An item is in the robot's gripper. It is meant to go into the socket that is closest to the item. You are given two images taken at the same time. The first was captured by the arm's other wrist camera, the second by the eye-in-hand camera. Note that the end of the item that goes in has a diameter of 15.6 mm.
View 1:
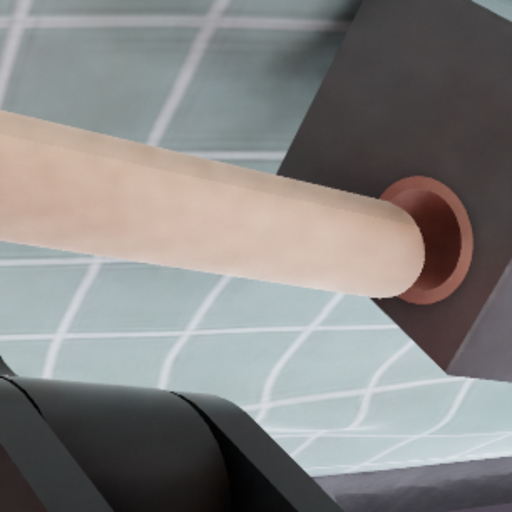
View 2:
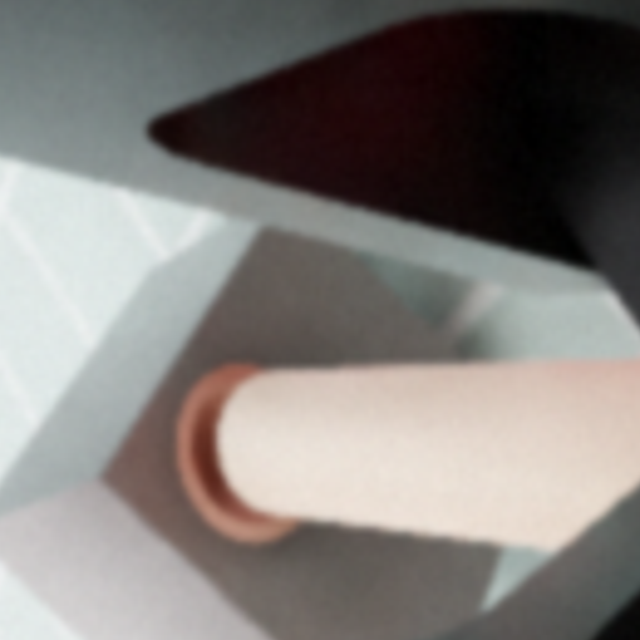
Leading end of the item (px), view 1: (386,250)
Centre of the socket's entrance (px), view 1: (417,239)
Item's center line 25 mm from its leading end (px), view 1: (293,231)
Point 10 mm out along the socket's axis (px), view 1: (372,231)
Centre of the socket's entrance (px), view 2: (249,450)
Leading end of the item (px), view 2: (262,440)
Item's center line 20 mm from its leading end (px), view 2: (360,444)
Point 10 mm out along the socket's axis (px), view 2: (293,434)
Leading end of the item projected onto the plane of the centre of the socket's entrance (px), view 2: (231,452)
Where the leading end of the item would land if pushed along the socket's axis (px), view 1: (420,255)
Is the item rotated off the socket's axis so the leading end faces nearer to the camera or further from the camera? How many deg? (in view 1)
Further, 12°
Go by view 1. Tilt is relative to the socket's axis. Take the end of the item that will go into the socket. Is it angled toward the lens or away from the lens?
Away from the lens
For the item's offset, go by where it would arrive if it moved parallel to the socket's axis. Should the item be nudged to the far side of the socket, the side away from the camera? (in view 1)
Yes
